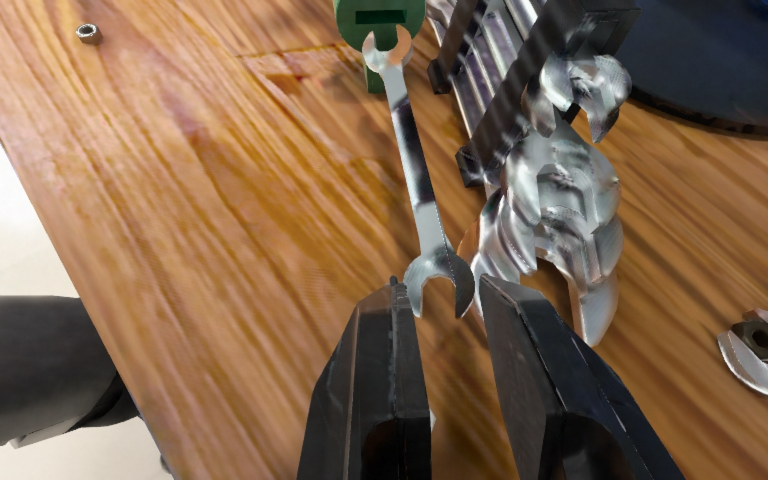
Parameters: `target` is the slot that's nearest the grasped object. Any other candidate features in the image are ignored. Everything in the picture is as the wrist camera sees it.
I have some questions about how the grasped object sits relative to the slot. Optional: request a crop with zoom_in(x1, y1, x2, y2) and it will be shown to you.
zoom_in(230, 0, 460, 230)
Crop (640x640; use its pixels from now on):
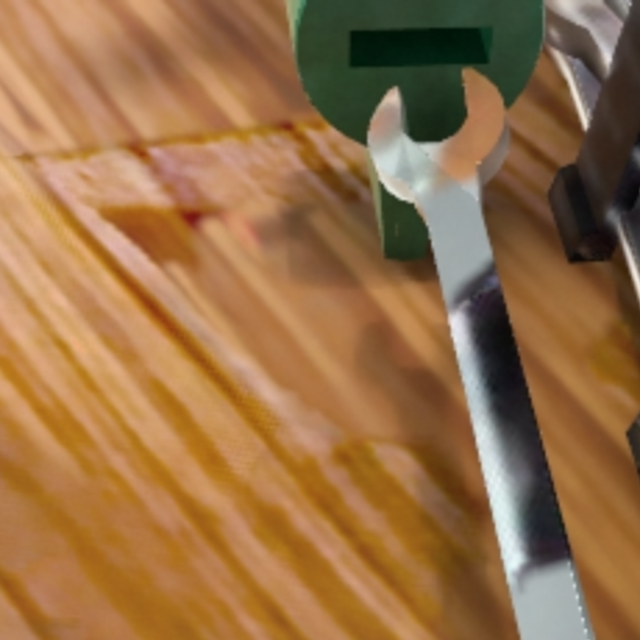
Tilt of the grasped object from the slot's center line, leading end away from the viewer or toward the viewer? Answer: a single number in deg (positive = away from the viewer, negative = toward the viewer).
-6
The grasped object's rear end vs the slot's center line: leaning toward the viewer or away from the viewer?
Away
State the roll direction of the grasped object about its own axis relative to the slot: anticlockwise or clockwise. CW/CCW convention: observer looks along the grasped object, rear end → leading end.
Anticlockwise
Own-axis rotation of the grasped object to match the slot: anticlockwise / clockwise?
Clockwise
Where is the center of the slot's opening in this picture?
[420, 47]
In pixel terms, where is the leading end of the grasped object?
[429, 88]
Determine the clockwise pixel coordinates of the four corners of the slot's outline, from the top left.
[349, 30], [493, 26], [489, 63], [348, 68]
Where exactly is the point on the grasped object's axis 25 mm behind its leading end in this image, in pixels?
[465, 248]
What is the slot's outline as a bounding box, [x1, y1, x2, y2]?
[348, 26, 493, 68]
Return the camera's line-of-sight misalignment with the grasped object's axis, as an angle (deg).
43
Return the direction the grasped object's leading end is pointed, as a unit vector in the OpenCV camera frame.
[-0.17, -0.92, 0.35]
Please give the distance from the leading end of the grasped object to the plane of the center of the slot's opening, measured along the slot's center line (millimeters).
7.9
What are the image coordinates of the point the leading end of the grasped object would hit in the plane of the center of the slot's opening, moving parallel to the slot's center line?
[419, 46]
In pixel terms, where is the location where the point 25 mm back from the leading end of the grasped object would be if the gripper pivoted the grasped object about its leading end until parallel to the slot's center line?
[462, 233]
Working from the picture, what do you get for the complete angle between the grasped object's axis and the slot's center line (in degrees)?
6
